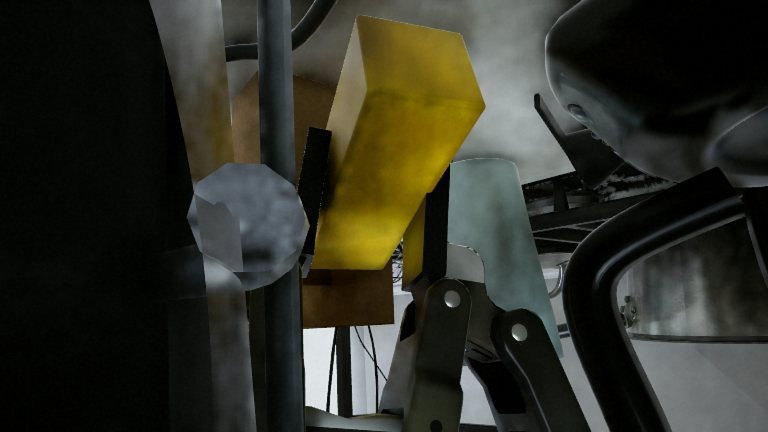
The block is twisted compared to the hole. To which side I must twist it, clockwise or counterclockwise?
Counterclockwise
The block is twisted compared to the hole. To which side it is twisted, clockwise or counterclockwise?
Clockwise
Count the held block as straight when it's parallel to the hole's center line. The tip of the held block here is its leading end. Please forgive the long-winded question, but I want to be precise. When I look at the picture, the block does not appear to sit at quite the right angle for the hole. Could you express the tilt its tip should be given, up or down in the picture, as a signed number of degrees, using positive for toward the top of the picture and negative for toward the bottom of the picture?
+25°
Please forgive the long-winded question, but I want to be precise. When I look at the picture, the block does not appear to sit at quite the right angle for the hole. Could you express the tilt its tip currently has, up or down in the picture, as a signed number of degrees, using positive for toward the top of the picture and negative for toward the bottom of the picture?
-25°
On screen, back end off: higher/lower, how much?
Higher, 25°
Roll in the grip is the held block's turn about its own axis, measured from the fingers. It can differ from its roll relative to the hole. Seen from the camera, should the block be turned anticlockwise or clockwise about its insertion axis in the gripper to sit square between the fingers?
Clockwise
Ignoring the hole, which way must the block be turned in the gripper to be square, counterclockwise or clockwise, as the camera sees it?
It must be turned clockwise in the gripper.
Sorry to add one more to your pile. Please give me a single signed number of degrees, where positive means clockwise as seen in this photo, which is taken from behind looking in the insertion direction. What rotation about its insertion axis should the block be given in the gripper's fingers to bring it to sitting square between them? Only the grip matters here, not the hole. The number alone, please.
10
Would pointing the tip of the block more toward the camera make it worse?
No
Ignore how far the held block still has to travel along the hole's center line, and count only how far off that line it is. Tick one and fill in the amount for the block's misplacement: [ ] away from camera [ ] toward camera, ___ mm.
Away from camera, 5 mm
